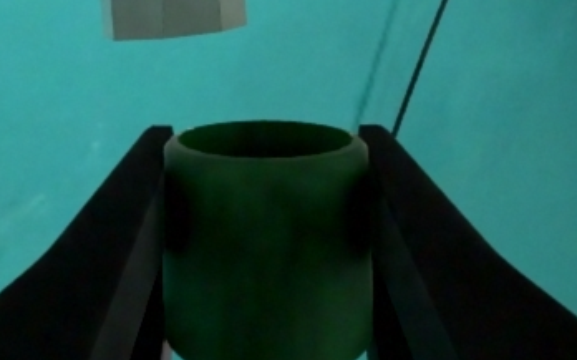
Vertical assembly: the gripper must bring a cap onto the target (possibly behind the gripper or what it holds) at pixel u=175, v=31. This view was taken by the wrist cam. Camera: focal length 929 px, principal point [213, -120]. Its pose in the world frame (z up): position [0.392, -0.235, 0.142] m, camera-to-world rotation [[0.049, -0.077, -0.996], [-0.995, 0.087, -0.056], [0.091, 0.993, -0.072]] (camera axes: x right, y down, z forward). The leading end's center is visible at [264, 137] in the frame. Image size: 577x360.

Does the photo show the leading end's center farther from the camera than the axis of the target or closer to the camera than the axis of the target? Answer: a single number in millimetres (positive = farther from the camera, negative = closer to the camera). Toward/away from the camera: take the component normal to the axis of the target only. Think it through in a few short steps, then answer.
Leading end at [264, 137], target at [175, 31]
Gap along the axis ≈ 11.5 mm
Pushed straight on, it lands at [255, 32]
Its miss has a component of 8.8 px closer to the camera
Scale that way ≈ 0.76 px/mm
Offset = 8.8 / 0.76 = 11.6 mm
So: -11.6
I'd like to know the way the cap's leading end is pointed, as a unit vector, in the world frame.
[0.02, -0.08, -1.00]
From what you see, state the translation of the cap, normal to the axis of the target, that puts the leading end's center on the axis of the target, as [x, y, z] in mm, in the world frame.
[-12.0, 8.9, 0.0]
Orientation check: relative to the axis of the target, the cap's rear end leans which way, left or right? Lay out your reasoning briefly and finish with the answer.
Leading end at [264, 137]
20 mm back along its center line: [267, 321]
If it were straight, that would be at [282, 321]
The difference has a component of 14.5 px left
At about 9.1 px/mm, that's 14.5 / 9.1 = 1.6 mm
Its rear end leans asin(1.6 / 20) = 5° that way, so its leading end points right
So: Left
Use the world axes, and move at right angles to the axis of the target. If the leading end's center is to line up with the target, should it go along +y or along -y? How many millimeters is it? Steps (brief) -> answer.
Move right ≈ -9.4 mm, along [0.04, -1.00, 0.00]
Move farther from the camera ≈ 11.6 mm, along [-1.00, -0.04, 0.00]
y: -9.4 × -1.0 + 11.6 × -0.04 = 8.9 mm
So: +y, 8.9 mm
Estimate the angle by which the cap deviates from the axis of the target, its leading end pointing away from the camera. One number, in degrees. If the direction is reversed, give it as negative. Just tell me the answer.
-1
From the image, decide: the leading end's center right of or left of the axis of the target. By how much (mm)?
Right, 9.4 mm
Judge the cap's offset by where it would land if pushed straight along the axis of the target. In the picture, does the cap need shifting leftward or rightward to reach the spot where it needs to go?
It needs shifting leftward.
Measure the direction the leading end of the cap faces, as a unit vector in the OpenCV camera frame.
[-0.01, -1.00, 0.06]
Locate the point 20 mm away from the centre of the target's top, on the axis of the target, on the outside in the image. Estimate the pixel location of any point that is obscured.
[189, 194]
